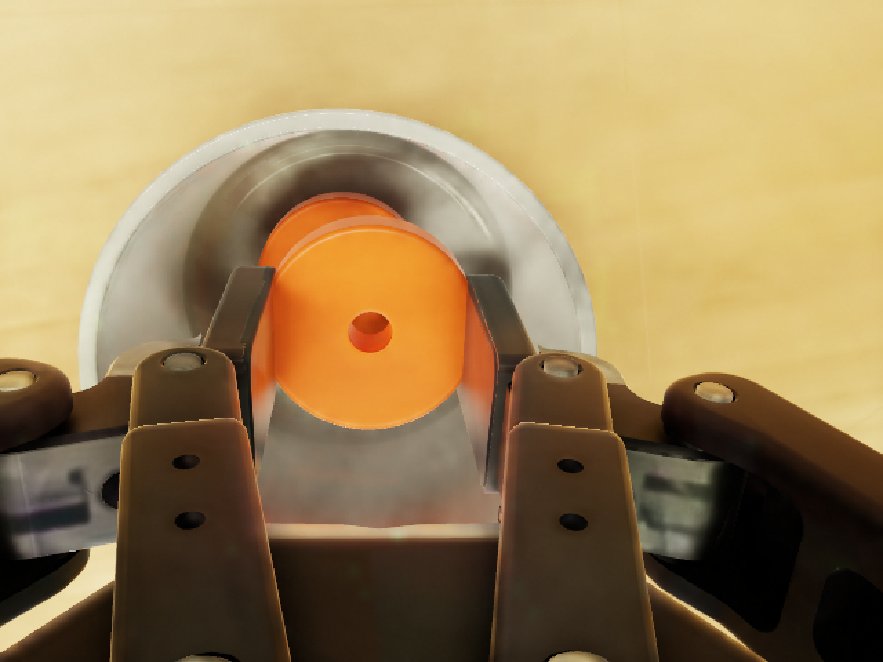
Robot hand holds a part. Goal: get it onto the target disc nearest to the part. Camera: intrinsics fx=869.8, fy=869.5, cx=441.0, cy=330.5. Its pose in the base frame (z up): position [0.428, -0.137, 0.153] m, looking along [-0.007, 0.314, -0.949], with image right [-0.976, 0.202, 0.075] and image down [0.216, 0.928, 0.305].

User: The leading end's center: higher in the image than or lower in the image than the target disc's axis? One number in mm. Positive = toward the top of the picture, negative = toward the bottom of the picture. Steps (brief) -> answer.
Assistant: Leading end at (370, 314), target disc at (342, 283)
Gap along the axis ≈ 33.0 mm
Pushed straight on, it lands at (370, 270)
Its miss has a component of 11.7 px toward the top of the picture
Scale that way ≈ 4.49 px/mm
Offset = 11.7 / 4.49 = 2.6 mm
So: 2.6
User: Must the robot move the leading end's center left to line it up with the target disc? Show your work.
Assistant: Leading end at (370, 314), target disc at (342, 283)
Gap along the axis ≈ 33.0 mm
Pushed straight on, it lands at (370, 270)
Its miss has a component of 28.7 px right
Scale that way ≈ 4.65 px/mm
Offset = 28.7 / 4.65 = 6.2 mm
So: yes
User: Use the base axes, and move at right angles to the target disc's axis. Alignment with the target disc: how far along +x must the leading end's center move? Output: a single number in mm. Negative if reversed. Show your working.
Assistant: Move right ≈ -6.2 mm, along [-0.98, 0.20, 0.00]
Move toward the bottom of the picture ≈ 2.6 mm, along [0.20, 0.98, 0.00]
x: -6.2 × -0.98 + 2.6 × 0.2 = 6.6 mm
So: 6.6
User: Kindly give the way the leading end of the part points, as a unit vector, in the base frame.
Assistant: [0.00, -0.01, -1.00]
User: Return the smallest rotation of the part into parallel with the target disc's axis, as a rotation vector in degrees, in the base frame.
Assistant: [1, 0, 0]
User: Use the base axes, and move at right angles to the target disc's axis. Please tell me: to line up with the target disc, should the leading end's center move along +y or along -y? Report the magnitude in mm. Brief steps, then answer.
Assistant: Move right ≈ -6.2 mm, along [-0.98, 0.20, 0.00]
Move toward the bottom of the picture ≈ 2.6 mm, along [0.20, 0.98, 0.00]
y: -6.2 × 0.2 + 2.6 × 0.98 = 1.3 mm
So: 1.3 mm +y
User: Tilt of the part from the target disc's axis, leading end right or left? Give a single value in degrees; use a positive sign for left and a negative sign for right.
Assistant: 0
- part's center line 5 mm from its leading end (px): (370, 323)
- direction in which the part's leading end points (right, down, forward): [-0.08, -0.31, 0.95]
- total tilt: 1°
